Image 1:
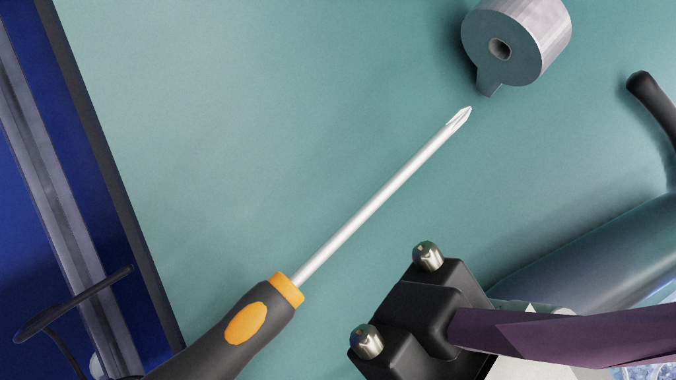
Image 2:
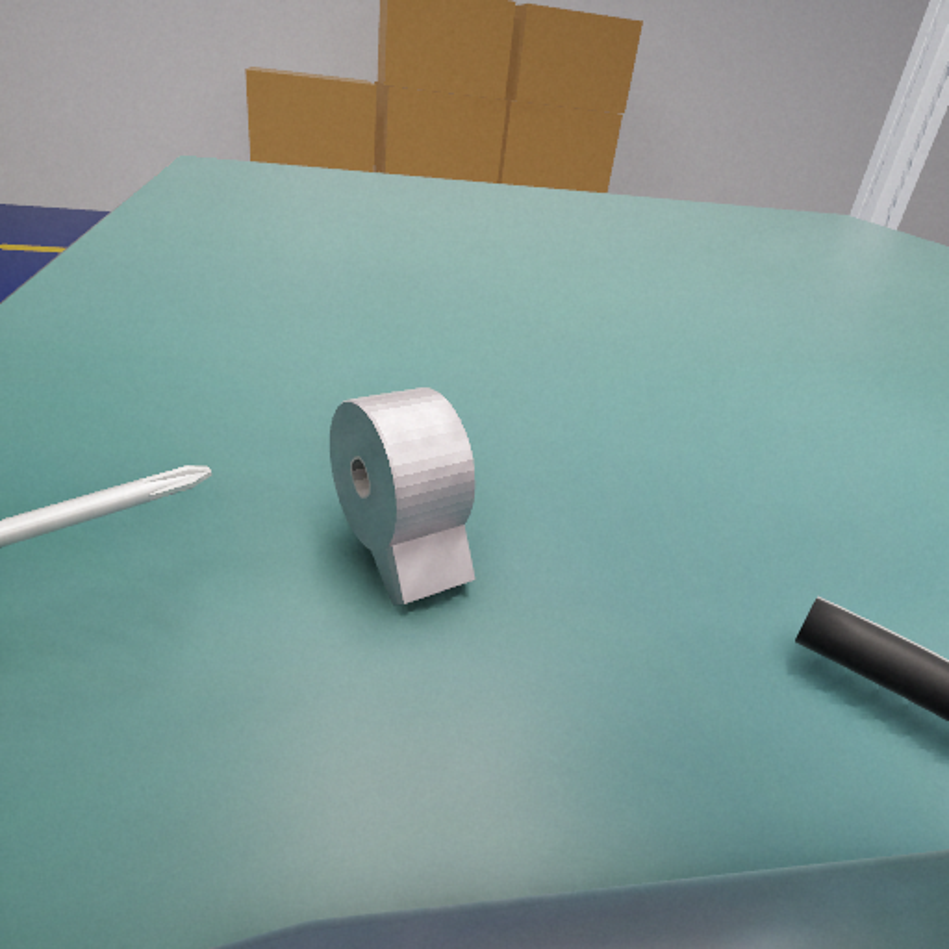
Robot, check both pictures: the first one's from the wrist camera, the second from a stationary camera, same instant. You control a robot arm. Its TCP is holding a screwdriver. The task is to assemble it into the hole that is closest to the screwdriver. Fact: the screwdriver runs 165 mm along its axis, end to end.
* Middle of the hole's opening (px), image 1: (499, 49)
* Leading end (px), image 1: (470, 107)
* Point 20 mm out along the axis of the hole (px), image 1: (466, 85)
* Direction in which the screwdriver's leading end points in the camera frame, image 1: [0.70, -0.68, 0.23]
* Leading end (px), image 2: (210, 471)
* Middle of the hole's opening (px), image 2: (360, 477)
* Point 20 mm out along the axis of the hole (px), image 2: (267, 498)
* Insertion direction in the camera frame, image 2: [0.83, -0.21, 0.52]
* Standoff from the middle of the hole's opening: 30.4 mm
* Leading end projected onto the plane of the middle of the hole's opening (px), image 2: (364, 440)
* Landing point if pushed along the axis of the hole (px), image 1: (522, 49)

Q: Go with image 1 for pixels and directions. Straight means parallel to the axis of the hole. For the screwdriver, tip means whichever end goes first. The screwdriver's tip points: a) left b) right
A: b

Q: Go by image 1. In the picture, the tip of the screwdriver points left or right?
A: right

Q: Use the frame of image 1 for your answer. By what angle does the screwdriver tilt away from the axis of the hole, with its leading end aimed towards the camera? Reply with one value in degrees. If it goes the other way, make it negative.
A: +6

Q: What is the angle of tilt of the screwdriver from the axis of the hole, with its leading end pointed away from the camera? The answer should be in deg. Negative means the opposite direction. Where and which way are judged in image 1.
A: -6

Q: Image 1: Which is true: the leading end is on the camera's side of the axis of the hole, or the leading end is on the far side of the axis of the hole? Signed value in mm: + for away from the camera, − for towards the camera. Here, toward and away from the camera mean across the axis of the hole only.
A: -7.9

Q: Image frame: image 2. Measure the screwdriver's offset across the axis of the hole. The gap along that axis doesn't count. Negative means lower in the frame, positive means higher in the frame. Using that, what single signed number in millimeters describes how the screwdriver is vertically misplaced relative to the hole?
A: +7.4 mm
